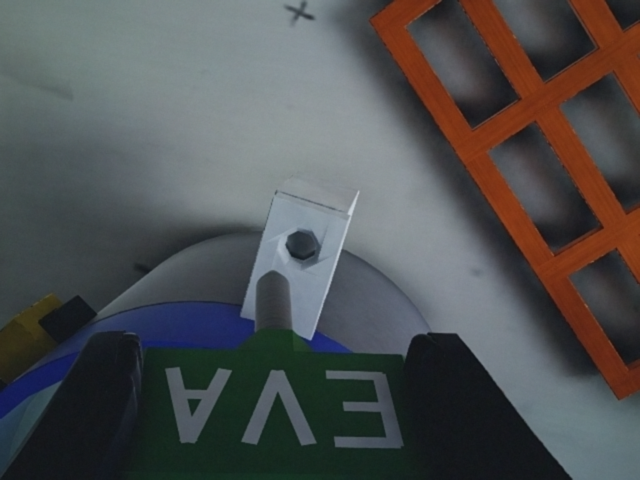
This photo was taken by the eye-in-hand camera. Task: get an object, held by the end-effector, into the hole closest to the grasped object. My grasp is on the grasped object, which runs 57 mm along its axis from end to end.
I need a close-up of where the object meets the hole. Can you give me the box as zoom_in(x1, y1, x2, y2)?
zoom_in(160, 190, 400, 430)
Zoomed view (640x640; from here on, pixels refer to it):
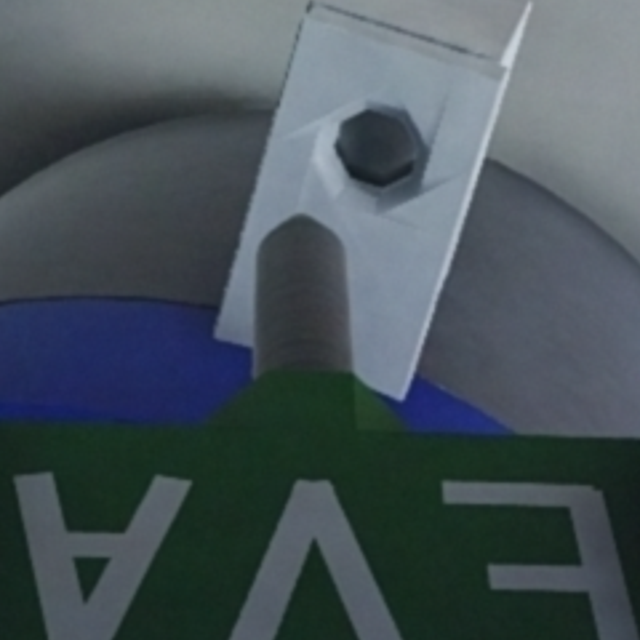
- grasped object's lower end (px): (300, 226)
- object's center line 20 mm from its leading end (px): (303, 385)
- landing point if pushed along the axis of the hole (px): (384, 105)
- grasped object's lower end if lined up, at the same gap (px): (282, 289)
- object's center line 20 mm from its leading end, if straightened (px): (230, 327)

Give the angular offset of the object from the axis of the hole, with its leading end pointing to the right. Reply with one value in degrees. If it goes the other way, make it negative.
-12

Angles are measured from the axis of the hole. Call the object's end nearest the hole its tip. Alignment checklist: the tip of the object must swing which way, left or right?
right

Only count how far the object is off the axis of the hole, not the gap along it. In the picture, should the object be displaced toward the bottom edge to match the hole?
Yes

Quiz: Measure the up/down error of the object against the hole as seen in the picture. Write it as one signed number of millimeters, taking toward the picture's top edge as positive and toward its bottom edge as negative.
+4.6 mm

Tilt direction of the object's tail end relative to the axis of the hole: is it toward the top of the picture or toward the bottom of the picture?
down

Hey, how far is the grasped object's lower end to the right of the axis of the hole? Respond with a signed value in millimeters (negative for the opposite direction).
1.4

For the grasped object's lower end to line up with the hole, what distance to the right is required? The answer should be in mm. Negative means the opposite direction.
-1.4
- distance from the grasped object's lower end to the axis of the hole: 4.8 mm
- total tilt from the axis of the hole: 16 deg
